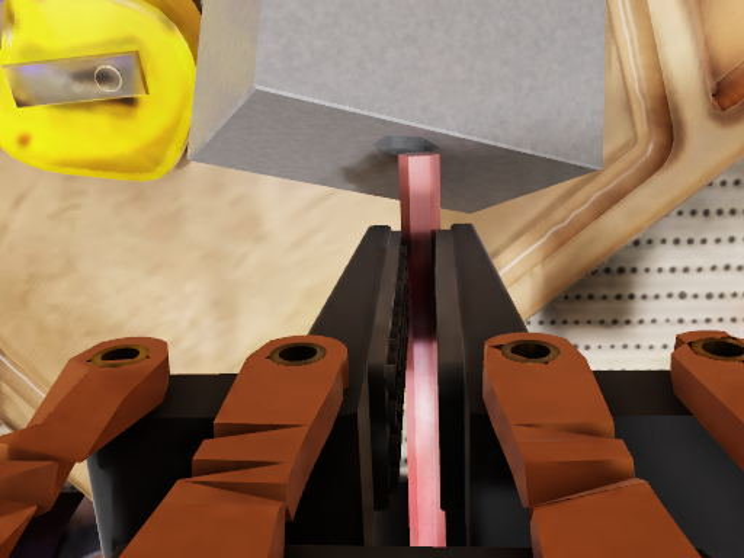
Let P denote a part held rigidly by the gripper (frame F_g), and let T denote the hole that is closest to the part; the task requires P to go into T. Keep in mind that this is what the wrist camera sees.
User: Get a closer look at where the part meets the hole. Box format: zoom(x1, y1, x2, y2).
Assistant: zoom(360, 80, 570, 290)
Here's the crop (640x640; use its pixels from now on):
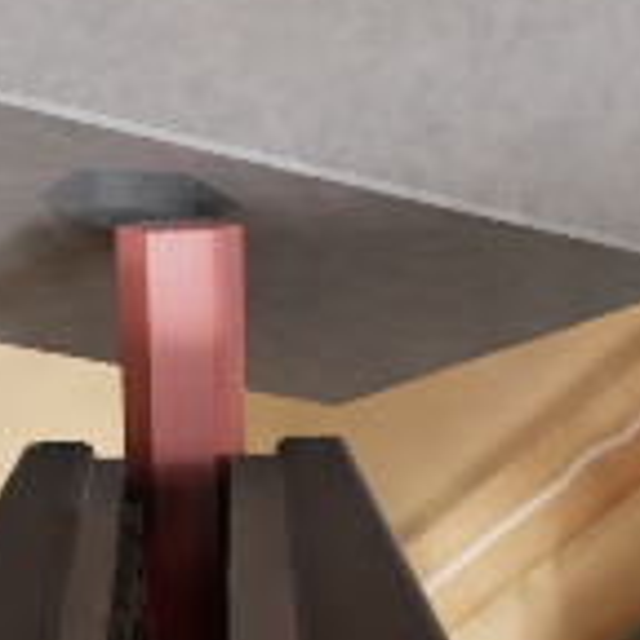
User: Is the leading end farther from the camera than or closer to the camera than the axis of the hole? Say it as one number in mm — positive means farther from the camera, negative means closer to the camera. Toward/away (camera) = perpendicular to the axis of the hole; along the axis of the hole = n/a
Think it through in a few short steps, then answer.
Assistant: Leading end at (179, 225), hole at (139, 201)
Gap along the axis ≈ 2.1 mm
Pushed straight in, it lands at (181, 193)
Its miss has a component of 10.1 px closer to the camera
Scale that way ≈ 5.3 px/mm
Offset = 10.1 / 5.3 = 1.9 mm
Answer: -1.9
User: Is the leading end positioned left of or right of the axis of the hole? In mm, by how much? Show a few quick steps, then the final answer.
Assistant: Leading end at (179, 225), hole at (139, 201)
Gap along the axis ≈ 2.1 mm
Pushed straight in, it lands at (181, 193)
Its miss has a component of 40.9 px right
Scale that way ≈ 16.3 px/mm
Offset = 40.9 / 16.3 = 2.5 mm
Answer: Right, 2.5 mm
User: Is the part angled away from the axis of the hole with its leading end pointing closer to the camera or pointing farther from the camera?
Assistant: Closer
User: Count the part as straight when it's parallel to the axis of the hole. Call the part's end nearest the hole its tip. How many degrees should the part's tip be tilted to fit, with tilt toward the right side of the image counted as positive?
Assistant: 5°
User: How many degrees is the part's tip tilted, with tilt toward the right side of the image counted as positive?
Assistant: -5°
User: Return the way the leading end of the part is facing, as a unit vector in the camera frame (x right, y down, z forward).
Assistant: [-0.04, -0.96, -0.27]
